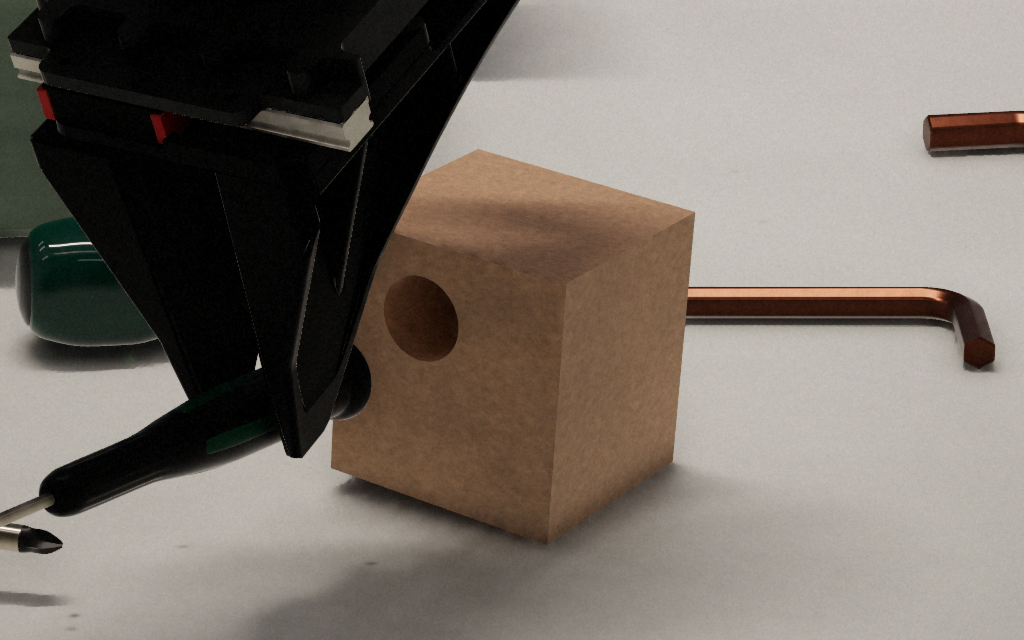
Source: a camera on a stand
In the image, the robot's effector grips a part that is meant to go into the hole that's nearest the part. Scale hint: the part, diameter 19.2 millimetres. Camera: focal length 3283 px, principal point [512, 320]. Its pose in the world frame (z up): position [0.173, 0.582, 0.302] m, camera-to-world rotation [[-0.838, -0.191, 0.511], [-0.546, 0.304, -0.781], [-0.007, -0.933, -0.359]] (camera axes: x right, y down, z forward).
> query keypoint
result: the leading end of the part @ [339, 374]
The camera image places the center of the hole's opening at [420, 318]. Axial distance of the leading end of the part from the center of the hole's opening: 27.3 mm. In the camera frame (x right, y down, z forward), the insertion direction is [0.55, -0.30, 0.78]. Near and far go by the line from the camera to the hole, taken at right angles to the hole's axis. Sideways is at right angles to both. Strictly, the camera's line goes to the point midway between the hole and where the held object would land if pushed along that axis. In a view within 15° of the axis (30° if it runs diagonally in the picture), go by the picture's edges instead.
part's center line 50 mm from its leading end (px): [200, 434]
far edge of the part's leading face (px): [310, 390]
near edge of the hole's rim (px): [451, 302]
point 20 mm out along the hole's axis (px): [369, 346]
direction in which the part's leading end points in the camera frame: [0.53, -0.23, 0.81]
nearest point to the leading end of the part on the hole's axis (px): [349, 356]
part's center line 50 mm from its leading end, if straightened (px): [197, 451]
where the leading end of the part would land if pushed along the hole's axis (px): [411, 336]
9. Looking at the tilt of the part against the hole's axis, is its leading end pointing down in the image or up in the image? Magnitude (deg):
down, 3°
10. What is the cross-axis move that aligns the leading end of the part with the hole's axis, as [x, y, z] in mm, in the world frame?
[-2.8, 0.0, 4.8]
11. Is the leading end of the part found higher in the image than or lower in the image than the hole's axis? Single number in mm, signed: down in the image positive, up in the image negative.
2
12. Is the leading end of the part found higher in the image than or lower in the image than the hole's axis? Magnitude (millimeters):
lower, 2 mm
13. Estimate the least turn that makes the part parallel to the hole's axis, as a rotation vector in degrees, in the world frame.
[-5, 0, -1]
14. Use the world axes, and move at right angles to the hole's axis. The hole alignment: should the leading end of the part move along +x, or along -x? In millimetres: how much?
-x, 3 mm
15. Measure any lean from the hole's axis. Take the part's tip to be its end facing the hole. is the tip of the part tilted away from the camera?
yes
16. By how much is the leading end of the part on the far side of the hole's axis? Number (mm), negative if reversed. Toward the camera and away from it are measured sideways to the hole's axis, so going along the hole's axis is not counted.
5
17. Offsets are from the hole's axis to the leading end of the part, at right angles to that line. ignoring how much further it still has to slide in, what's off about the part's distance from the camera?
it's too far
